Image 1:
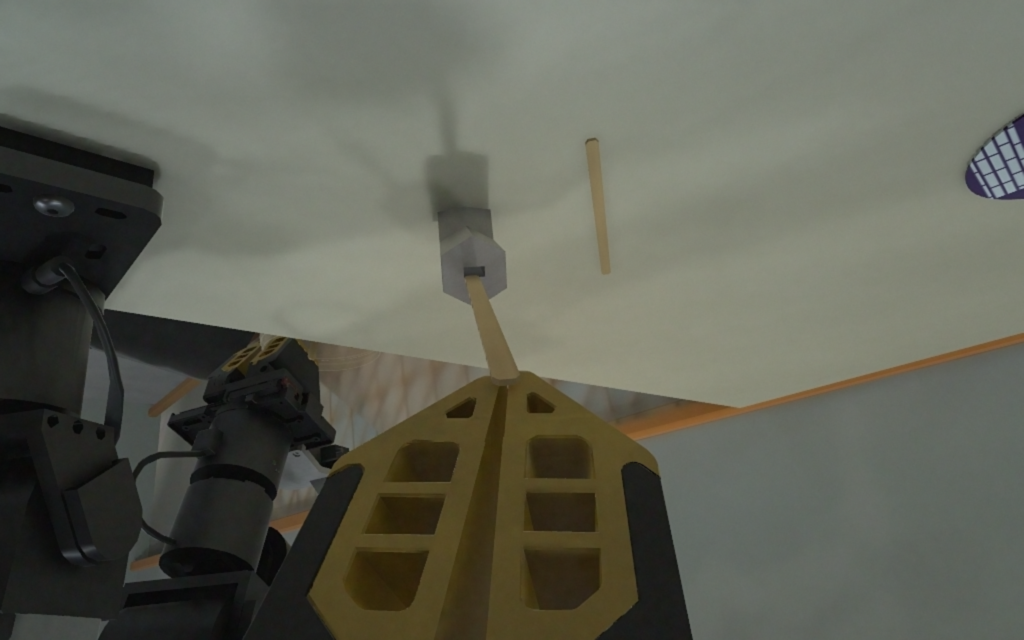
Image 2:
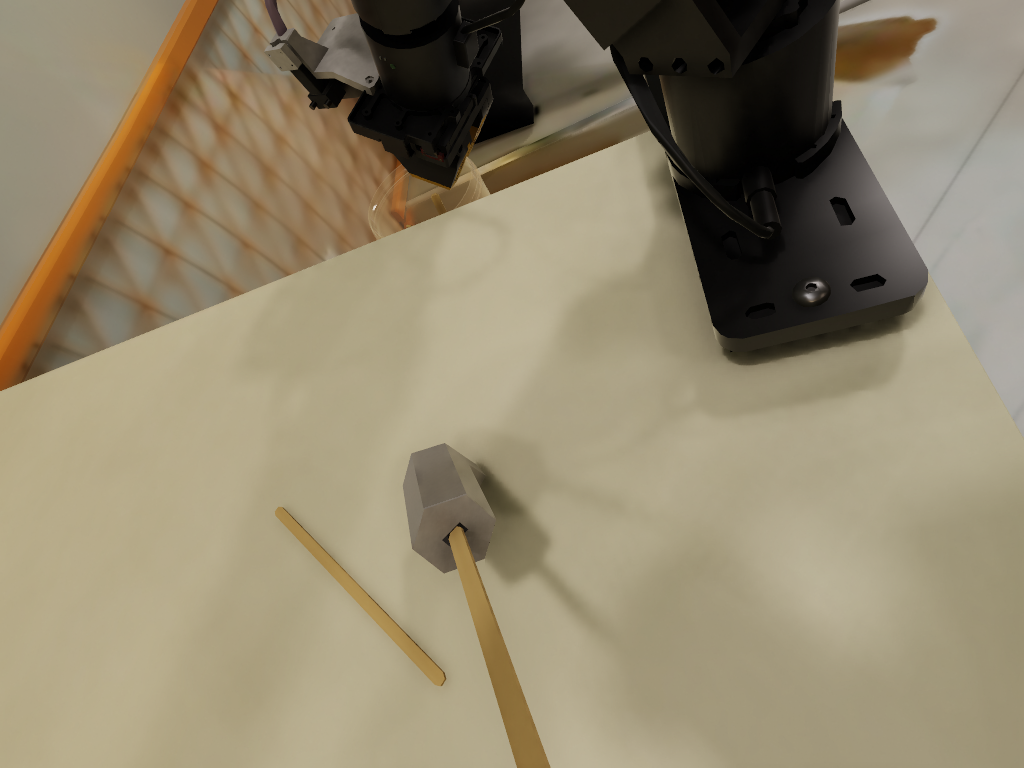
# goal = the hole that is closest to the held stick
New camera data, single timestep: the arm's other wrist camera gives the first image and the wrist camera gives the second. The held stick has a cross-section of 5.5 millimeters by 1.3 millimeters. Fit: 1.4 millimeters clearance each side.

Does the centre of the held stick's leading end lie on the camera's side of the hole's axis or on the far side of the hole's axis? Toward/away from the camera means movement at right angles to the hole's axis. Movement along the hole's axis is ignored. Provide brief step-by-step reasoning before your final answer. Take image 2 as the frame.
Leading end at (454, 530), hole at (455, 534)
Gap along the axis ≈ 1.4 mm
Pushed straight in, it lands at (454, 528)
Its miss has a component of 5.8 px towards the camera
Scale that way ≈ 2.68 px/mm
Offset = 5.8 / 2.68 = 2.2 mm
Answer: camera's side
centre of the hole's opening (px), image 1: (474, 271)
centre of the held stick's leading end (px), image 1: (471, 277)
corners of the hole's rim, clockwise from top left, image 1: (463, 267), (484, 266), (485, 276), (464, 277)
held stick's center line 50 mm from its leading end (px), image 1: (479, 299)
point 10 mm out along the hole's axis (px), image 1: (475, 275)
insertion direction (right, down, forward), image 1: [-0.11, -0.20, 0.97]
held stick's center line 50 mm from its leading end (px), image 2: (487, 628)
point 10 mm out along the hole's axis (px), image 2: (460, 550)
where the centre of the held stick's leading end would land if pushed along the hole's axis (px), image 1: (471, 276)
